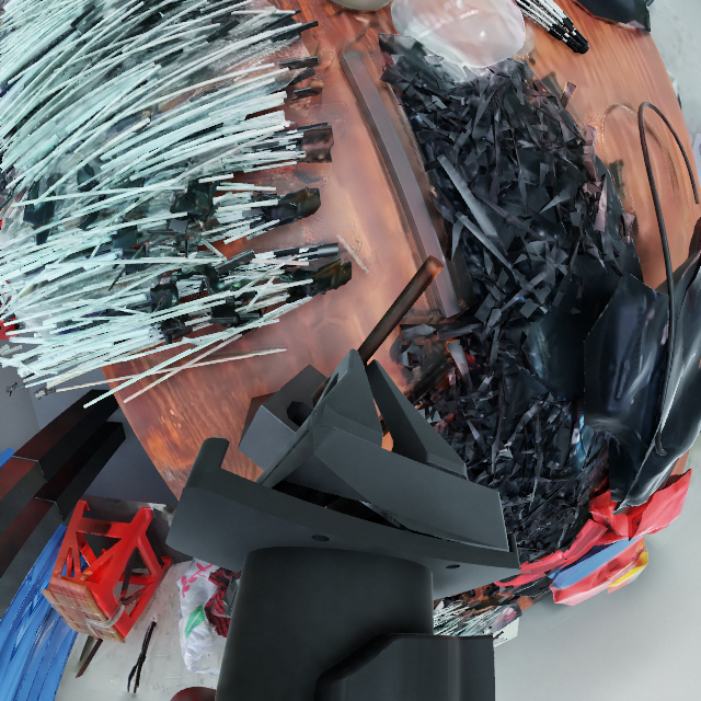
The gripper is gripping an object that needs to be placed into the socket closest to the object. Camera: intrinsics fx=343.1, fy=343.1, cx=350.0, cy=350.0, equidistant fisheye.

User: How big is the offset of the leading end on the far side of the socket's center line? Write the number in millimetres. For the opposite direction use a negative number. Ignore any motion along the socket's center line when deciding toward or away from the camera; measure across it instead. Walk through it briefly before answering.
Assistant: Leading end at (322,406), socket at (301,414)
Gap along the axis ≈ 18.0 mm
Pushed straight in, it lands at (309,424)
Its miss has a component of 4.4 px toward the camera
Scale that way ≈ 1.15 px/mm
Offset = 4.4 / 1.15 = 3.8 mm
=> -3.8
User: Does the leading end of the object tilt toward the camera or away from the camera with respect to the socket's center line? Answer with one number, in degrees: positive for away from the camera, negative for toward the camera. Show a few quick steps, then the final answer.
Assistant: Leading end at (322,406)
50 mm back along its center line: (369,347)
If it were straight, that would be at (369,341)
The difference has a component of 4.7 px toward the camera
At about 0.96 px/mm, that's 4.7 / 0.96 = 4.9 mm
Its rear end leans asin(4.9 / 50) = 6° that way, so its leading end points away from the camera
=> 6
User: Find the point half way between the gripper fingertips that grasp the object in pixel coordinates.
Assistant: (358,363)
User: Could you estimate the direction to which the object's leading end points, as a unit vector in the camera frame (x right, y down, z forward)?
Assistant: [-0.49, 0.65, 0.58]
